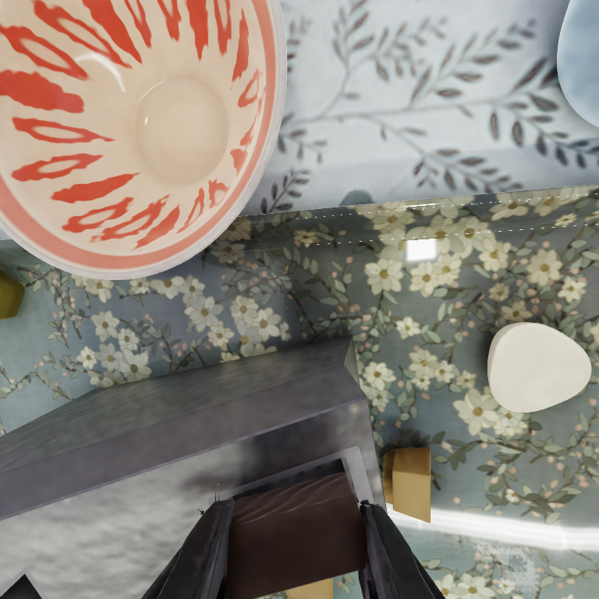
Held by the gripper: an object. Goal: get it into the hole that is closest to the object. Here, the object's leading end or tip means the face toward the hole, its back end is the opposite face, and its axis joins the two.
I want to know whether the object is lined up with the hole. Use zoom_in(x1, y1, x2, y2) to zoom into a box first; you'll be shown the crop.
zoom_in(170, 319, 450, 599)
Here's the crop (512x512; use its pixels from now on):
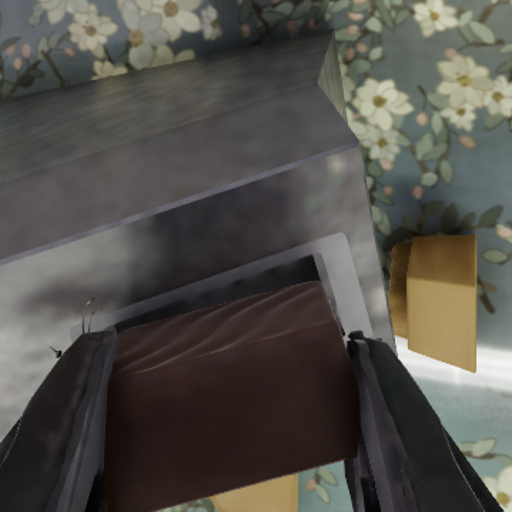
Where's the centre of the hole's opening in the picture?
(226, 333)
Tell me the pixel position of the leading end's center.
(231, 351)
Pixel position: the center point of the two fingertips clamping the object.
(233, 368)
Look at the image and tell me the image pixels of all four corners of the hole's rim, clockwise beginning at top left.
(94, 330), (327, 248), (345, 336), (128, 417)
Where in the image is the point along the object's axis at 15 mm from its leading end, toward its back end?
(229, 397)
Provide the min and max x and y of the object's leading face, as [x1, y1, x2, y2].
[123, 278, 345, 428]
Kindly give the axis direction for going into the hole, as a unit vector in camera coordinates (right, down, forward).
[-0.22, -0.29, 0.93]
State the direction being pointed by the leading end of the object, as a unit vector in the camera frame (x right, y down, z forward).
[0.00, 0.16, 0.99]
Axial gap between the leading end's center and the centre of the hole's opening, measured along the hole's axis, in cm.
0.52 cm
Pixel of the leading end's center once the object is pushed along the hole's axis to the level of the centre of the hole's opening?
(224, 325)
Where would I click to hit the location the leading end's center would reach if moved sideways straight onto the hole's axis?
(233, 360)
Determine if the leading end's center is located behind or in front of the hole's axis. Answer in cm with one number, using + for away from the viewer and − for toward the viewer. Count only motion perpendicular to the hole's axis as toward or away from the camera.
-0.19
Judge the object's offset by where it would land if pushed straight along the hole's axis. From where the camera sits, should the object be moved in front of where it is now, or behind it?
behind
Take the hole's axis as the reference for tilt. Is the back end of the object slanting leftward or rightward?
It slants leftward.
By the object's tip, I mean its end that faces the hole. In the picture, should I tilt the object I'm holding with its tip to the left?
Yes
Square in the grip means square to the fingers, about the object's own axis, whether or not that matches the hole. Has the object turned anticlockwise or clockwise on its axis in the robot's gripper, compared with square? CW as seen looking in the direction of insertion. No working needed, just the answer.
anticlockwise
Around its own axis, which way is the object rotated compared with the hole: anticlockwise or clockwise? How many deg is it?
clockwise, 2 deg
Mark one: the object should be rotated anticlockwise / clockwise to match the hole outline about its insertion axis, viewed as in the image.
anticlockwise
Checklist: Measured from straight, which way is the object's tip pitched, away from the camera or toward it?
The tip is pitched 29° away from the camera.
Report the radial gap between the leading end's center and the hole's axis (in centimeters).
0.19 cm
